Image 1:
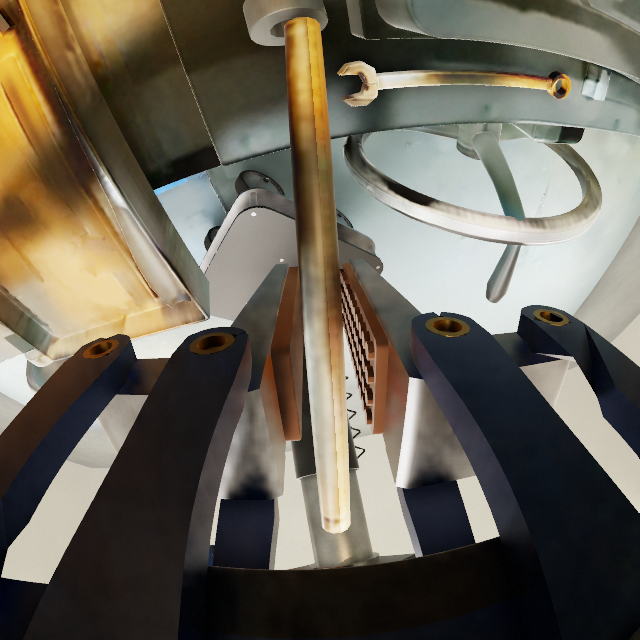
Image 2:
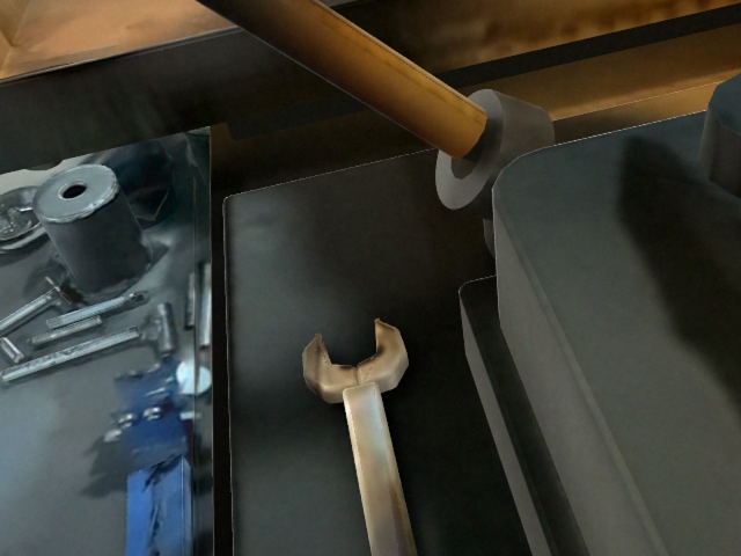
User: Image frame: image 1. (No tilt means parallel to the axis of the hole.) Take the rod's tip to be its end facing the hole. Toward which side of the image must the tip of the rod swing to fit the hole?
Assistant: Left
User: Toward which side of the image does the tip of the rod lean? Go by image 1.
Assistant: Right
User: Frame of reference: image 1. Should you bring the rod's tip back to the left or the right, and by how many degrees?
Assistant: The left, 9°
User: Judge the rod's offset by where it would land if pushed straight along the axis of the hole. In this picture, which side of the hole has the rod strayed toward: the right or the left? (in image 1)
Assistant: It has strayed toward the right.
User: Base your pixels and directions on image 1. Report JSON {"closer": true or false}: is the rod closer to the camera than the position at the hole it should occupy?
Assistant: {"closer": true}
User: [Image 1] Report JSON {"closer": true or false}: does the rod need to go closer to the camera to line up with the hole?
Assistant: {"closer": false}
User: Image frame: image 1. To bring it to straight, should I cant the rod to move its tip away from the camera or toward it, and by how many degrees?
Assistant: Tip toward the camera, 11°
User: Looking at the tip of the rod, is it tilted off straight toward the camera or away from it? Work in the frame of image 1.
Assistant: Away
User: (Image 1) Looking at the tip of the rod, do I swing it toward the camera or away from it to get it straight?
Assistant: Toward
